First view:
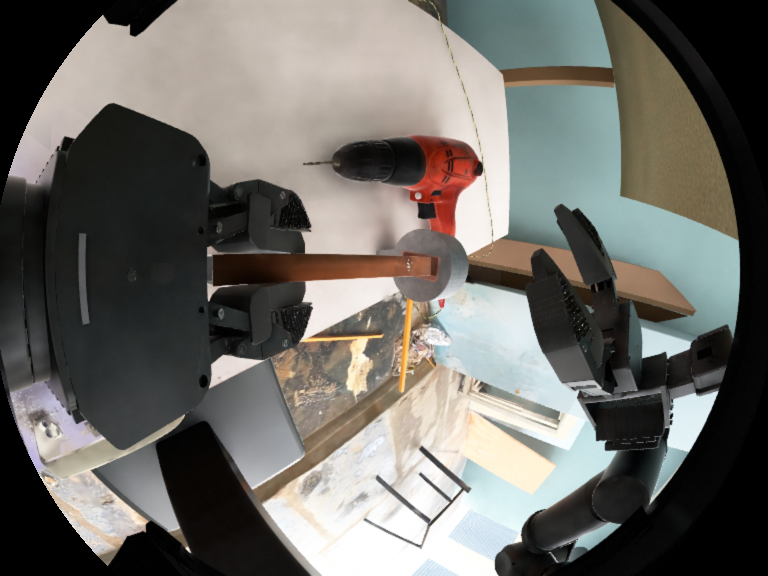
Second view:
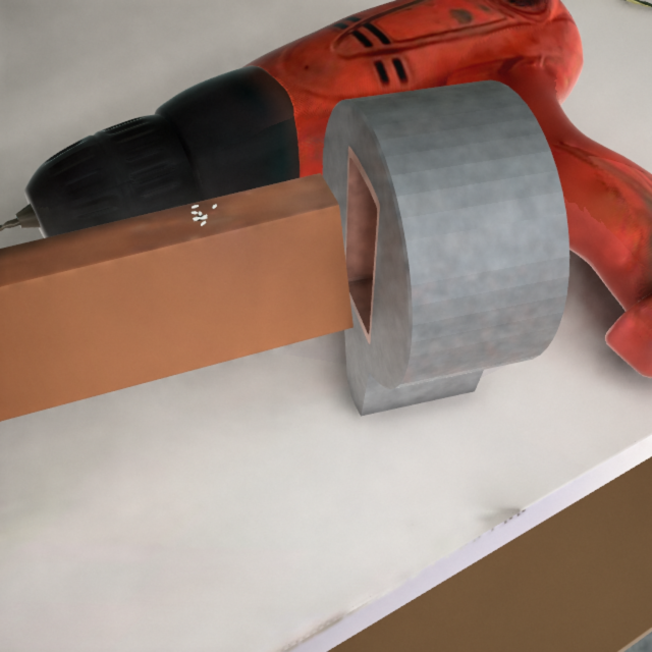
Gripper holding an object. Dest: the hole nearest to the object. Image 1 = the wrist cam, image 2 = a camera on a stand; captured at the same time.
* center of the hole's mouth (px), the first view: [419, 265]
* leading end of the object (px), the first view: [415, 265]
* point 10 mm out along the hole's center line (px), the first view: [413, 265]
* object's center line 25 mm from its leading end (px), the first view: [398, 265]
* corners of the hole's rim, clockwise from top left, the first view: [403, 251], [438, 258], [435, 280], [400, 272]
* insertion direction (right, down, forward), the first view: [0.67, -0.06, 0.74]
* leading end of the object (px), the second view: [337, 252]
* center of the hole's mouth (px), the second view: [359, 248]
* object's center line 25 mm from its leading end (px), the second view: [247, 274]
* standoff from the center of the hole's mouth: 6.4 mm
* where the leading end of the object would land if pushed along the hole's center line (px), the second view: [359, 248]
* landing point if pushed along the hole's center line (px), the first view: [419, 265]
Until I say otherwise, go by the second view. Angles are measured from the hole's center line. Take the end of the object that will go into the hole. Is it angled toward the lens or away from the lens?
Toward the lens
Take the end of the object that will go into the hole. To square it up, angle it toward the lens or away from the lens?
Away from the lens
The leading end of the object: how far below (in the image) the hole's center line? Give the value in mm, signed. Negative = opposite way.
0.0
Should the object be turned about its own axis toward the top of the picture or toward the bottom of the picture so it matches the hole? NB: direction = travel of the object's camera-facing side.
down
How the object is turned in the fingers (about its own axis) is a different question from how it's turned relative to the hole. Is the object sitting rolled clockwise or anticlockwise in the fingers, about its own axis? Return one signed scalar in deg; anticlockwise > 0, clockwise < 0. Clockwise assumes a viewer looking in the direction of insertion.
-1.9
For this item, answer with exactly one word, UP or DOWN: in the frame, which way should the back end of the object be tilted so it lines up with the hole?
UP
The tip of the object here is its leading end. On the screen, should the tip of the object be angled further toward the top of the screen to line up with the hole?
No
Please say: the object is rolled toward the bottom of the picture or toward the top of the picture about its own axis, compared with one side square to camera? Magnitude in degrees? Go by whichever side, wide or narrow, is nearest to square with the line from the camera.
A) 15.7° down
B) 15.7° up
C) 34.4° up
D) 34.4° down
D
